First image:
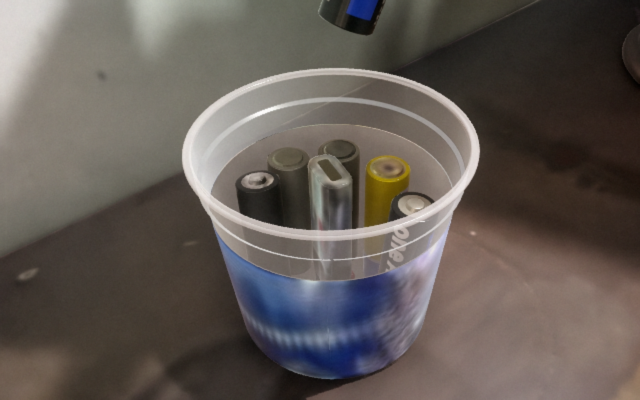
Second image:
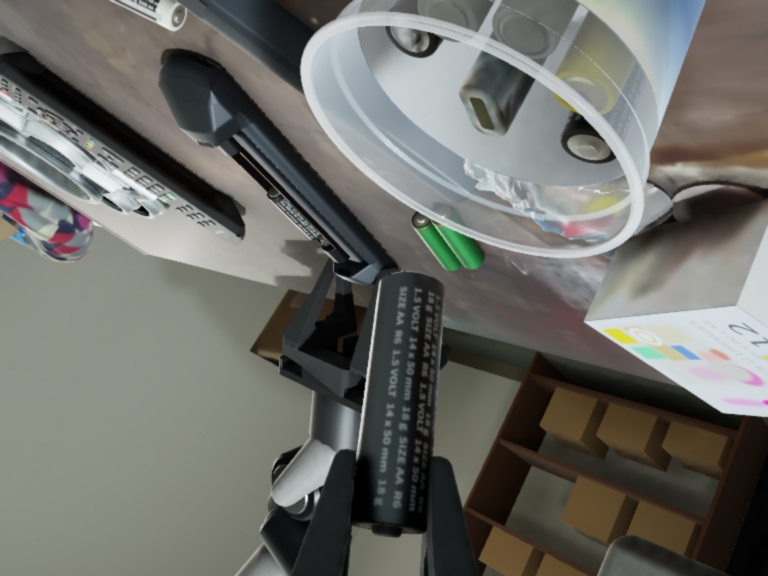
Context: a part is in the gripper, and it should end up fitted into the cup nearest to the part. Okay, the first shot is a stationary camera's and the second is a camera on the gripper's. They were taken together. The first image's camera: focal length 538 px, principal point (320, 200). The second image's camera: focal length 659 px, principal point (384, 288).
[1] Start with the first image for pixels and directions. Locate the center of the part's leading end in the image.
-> (344, 25)
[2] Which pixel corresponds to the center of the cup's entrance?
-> (329, 135)
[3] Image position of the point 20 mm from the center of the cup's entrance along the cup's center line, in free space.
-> (327, 69)
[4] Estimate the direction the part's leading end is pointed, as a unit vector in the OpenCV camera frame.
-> [-0.34, 0.81, 0.48]
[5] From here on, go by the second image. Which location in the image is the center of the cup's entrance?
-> (459, 158)
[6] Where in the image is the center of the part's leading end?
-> (412, 284)
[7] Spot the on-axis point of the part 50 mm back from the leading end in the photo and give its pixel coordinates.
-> (386, 535)
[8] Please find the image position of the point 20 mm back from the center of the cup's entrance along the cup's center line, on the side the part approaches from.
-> (418, 232)
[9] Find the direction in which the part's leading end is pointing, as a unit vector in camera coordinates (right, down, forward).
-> [0.11, -0.89, 0.44]
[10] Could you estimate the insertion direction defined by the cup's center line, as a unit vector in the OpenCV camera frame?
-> [0.47, -0.85, 0.25]
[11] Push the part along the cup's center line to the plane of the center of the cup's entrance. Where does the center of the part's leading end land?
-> (476, 165)
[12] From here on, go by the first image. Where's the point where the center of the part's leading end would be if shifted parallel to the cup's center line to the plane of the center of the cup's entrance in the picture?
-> (344, 133)
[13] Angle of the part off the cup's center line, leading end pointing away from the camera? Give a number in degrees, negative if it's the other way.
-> -10
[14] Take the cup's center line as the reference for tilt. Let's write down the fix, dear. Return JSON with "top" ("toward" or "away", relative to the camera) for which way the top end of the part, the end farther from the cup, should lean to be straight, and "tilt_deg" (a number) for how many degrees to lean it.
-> {"top": "toward", "tilt_deg": 10}
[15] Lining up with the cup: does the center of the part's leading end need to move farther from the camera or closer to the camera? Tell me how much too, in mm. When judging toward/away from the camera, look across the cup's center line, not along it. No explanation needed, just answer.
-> closer, 0.5 mm
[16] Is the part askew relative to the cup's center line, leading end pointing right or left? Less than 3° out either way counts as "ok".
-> left
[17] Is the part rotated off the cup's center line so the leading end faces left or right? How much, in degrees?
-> left, 21°
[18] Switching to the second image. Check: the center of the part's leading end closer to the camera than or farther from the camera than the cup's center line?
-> closer
